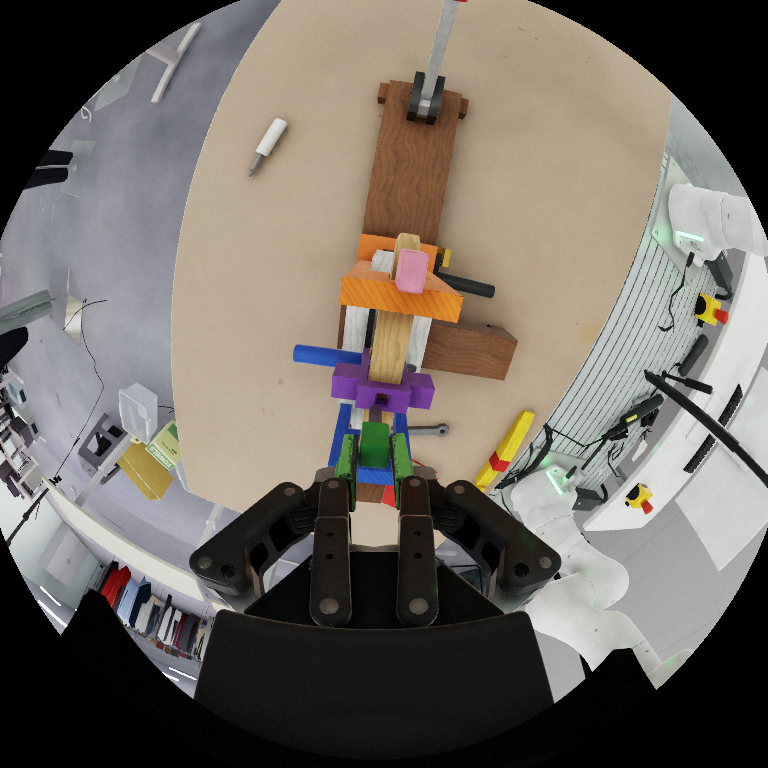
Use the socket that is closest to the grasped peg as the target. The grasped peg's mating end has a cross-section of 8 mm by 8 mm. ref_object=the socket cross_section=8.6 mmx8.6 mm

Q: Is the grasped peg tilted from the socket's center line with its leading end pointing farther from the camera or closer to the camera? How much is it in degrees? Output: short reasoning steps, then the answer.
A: If it were straight, the grasped peg would be seen about 34° from end-on
It's seen about 30° from end-on
Its back end leans 34 - 30 = 4° closer to the camera, so its leading end points farther from the camera
Final answer: 4° farther
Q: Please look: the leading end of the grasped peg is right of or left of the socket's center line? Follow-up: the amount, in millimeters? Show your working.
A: Leading end at (375, 409), socket at (382, 400)
Gap along the axis ≈ 1.1 mm
Pushed straight in, it lands at (375, 408)
Its miss has a component of 7.3 px left
Scale that way ≈ 1.47 px/mm
Offset = 7.3 / 1.47 = 5.0 mm
Final answer: 5.0 mm left
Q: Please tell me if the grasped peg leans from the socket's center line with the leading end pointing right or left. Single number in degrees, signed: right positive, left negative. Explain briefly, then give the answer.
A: Leading end at (375, 409)
50 mm back along its center line: (374, 455)
If it were straight, that would be at (372, 461)
The difference has a component of 1.3 px right
At about 1.87 px/mm, that's 1.3 / 1.87 = 0.7 mm
Its back end leans asin(0.7 / 50) = 1° that way, so its leading end points left
Final answer: -1
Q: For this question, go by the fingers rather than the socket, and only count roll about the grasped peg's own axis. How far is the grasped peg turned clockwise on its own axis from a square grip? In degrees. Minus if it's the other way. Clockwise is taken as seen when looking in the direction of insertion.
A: +6
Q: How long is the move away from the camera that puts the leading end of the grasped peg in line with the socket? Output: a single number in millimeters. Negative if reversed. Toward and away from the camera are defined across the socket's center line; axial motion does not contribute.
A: -6.7
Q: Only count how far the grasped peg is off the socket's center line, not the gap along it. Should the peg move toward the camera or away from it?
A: toward
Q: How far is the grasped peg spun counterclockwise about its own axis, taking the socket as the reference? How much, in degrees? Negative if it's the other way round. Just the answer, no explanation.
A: +2
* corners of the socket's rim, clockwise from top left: (376, 393), (390, 395), (388, 406), (374, 405)
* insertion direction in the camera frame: [0.00, -0.49, 0.87]
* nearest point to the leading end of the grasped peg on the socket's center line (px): (382, 401)
